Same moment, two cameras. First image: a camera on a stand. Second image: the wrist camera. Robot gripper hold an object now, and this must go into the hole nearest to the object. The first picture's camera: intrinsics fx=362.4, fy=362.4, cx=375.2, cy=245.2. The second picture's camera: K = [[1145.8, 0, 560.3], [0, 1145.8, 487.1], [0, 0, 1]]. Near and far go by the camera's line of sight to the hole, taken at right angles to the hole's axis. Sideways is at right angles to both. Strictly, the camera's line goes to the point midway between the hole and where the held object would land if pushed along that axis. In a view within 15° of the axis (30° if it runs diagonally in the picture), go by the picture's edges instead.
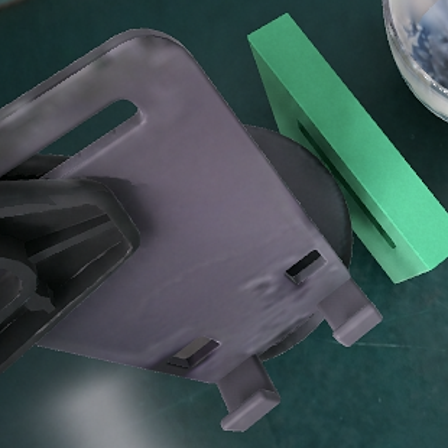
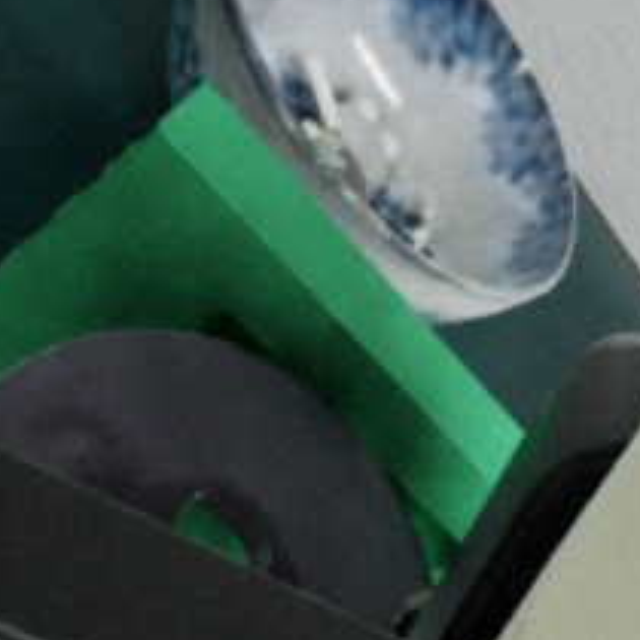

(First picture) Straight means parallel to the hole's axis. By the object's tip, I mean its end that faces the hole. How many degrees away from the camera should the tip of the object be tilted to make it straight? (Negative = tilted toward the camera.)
4°
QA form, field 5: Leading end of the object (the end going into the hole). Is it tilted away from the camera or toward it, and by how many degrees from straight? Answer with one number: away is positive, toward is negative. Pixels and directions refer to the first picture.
-4°
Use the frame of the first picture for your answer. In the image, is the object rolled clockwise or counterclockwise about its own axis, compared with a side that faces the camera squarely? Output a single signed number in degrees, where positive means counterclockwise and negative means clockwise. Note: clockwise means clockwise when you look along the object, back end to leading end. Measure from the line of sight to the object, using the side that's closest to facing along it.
16
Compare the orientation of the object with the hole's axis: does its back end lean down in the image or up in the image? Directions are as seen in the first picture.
down
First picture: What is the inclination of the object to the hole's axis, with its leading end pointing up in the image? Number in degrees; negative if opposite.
2
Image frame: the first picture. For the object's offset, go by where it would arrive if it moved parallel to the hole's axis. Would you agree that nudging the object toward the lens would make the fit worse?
Yes
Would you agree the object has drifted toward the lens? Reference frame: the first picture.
Yes
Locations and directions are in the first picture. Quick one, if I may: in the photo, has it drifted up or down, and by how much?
Up, 7.5 mm
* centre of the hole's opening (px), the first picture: (345, 184)
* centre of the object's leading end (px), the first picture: (329, 171)
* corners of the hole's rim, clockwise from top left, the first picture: (296, 116), (396, 245), (393, 250), (298, 129)
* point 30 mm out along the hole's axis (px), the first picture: (281, 230)
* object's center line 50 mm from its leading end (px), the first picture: (216, 254)
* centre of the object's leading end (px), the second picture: (332, 423)
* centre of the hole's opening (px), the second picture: (337, 450)
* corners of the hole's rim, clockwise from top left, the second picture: (186, 332), (223, 306), (471, 555), (433, 572)
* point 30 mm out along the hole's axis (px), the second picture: (274, 571)
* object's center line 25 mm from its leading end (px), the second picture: (272, 528)
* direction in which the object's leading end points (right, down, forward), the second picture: [0.23, -0.68, 0.70]
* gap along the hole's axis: 3.2 mm
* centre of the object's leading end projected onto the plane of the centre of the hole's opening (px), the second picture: (338, 411)
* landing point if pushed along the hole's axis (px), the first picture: (336, 166)
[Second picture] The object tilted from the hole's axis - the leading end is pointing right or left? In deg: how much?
right, 1°
